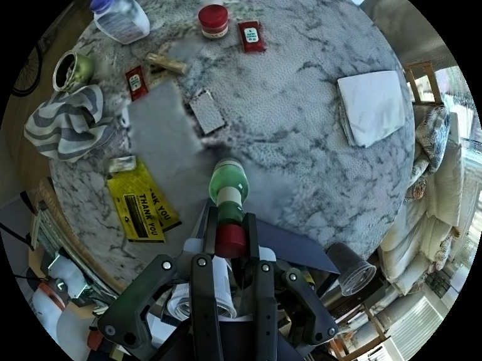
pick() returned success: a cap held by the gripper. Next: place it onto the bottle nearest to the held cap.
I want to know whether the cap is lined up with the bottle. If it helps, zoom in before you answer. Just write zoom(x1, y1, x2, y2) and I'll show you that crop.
zoom(190, 200, 290, 300)
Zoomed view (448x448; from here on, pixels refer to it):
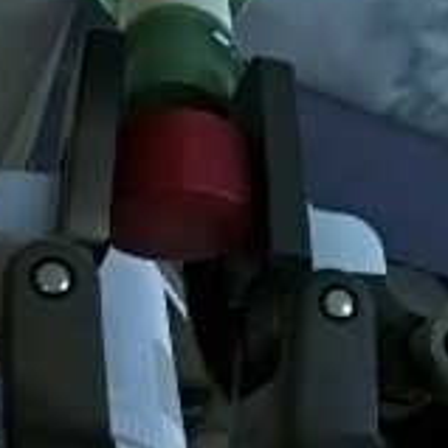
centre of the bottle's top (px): [175, 126]
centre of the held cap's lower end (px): [173, 151]
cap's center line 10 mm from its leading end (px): [174, 203]
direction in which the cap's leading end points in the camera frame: [-0.05, -0.60, 0.80]
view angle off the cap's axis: 55°
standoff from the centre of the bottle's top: 6.9 mm
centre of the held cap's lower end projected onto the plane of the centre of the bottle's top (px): [173, 127]
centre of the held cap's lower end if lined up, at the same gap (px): [175, 149]
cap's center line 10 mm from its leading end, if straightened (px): [174, 189]
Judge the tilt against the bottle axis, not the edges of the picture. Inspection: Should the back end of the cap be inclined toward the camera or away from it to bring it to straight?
The back end should be inclined 19° toward the camera.
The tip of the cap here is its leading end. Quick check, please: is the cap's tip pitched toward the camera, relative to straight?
Yes
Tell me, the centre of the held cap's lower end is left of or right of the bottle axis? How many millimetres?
0.3 mm left
